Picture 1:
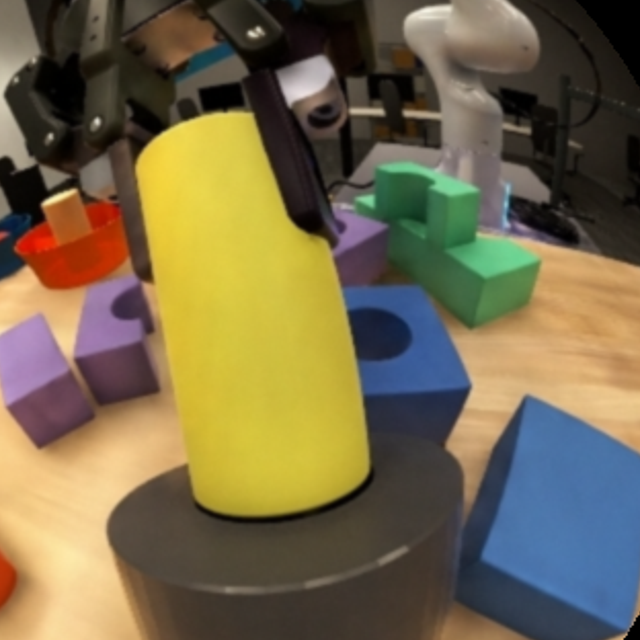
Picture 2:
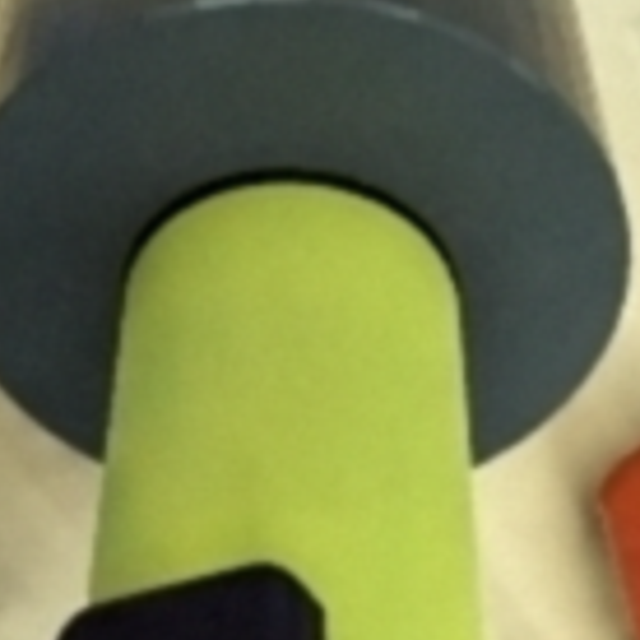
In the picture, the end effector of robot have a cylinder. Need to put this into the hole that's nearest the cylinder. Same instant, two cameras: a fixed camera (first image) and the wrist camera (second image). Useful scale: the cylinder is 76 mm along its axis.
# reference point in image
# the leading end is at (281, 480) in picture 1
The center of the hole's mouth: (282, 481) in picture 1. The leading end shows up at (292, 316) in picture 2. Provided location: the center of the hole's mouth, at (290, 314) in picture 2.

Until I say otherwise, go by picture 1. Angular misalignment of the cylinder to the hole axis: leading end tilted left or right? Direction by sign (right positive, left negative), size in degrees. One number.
0
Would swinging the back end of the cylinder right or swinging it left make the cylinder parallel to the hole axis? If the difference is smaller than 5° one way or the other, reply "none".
none
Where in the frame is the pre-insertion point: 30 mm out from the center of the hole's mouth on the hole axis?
(259, 345)
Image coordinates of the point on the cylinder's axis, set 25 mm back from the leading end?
(262, 367)
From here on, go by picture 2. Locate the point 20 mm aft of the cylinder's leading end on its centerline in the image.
(291, 454)
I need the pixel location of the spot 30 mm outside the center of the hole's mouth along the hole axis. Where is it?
(289, 527)
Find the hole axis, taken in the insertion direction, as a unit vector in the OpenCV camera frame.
[-0.02, -0.82, 0.57]
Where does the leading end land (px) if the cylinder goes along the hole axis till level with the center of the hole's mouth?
(292, 314)
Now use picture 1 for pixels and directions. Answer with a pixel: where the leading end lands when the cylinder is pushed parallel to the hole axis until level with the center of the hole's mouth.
(281, 482)
